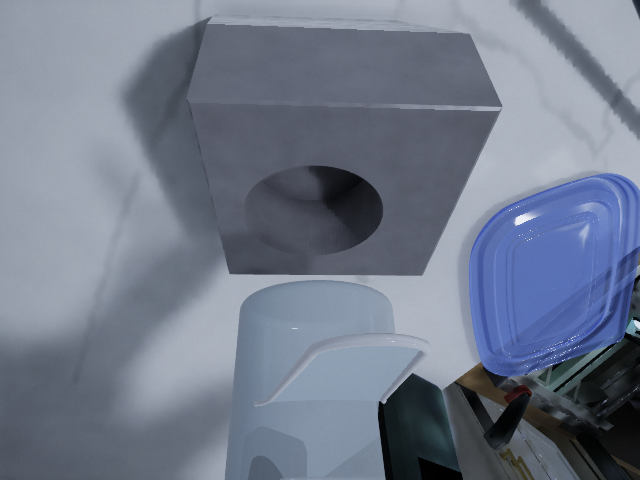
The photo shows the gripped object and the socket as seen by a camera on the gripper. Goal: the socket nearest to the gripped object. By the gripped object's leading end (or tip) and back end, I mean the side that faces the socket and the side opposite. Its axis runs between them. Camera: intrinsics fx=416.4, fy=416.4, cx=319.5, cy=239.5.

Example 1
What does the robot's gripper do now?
Tilt the gripped object's back end 9.2 degrees closer to the camera, pivoting on its leading end. Move the gripped object 0.5 mm left and 3.3 mm closer to the camera. Then guide it straight in.
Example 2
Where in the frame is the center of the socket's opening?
(313, 216)
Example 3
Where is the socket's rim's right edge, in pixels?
(382, 215)
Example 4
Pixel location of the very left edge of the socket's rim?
(243, 217)
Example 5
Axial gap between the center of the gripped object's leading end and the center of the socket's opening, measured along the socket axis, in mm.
31.5 mm
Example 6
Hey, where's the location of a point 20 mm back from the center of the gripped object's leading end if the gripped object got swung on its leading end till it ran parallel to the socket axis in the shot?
(317, 369)
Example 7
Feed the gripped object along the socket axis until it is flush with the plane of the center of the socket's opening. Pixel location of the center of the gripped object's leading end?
(314, 222)
